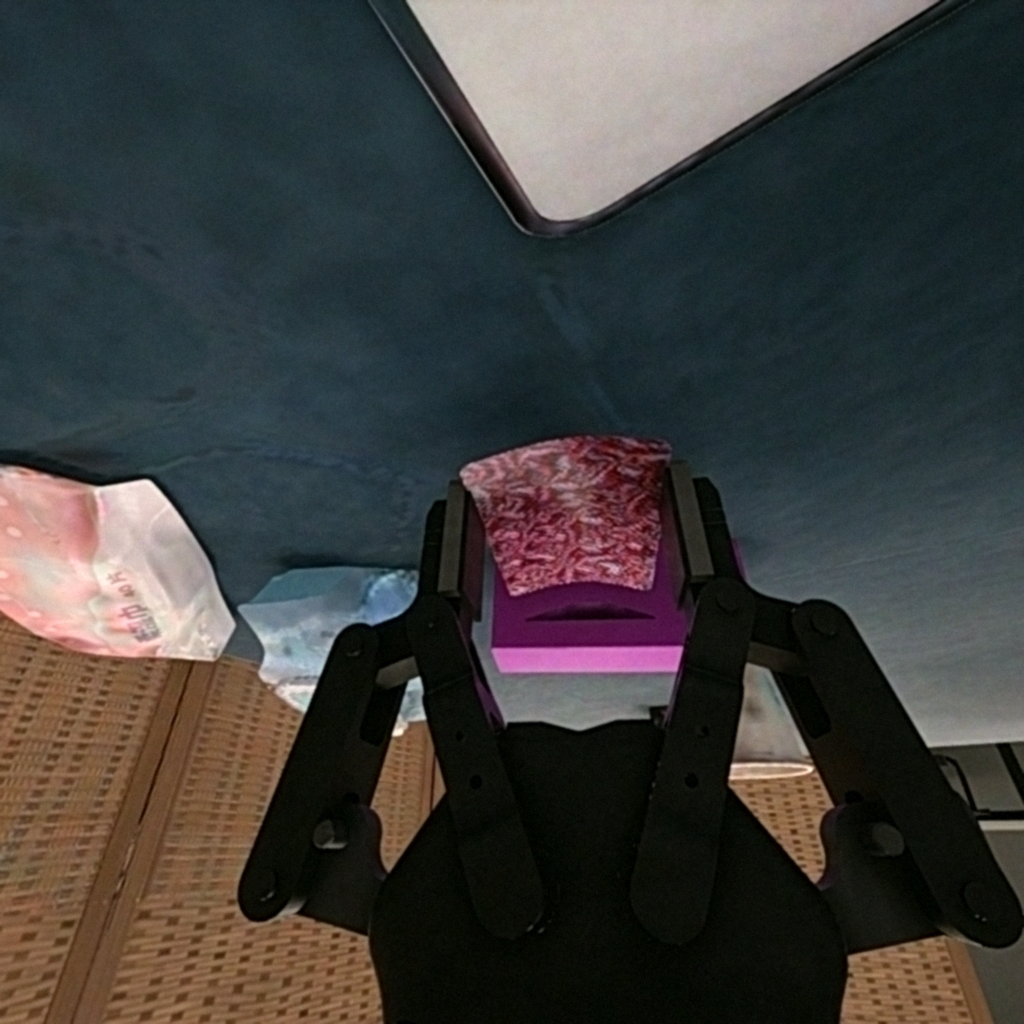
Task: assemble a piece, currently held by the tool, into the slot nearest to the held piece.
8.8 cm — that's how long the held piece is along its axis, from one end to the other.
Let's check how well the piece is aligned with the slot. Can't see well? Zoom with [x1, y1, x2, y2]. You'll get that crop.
[440, 390, 720, 670]
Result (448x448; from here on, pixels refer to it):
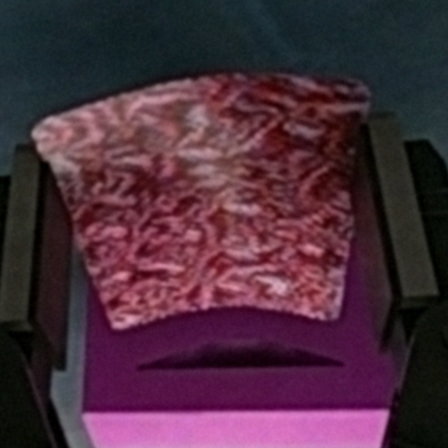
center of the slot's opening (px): (237, 353)
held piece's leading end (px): (223, 315)
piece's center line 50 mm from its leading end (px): (210, 211)
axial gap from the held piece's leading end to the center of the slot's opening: 30.9 mm
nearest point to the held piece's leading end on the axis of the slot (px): (240, 307)
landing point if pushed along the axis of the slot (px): (222, 361)
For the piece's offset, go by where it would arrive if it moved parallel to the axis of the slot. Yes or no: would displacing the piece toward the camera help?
No
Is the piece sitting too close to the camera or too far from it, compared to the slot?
Too close
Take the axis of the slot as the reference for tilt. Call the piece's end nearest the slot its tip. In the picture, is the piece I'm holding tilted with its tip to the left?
No
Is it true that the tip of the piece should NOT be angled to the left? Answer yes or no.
no
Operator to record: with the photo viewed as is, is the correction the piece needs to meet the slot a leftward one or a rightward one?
Rightward
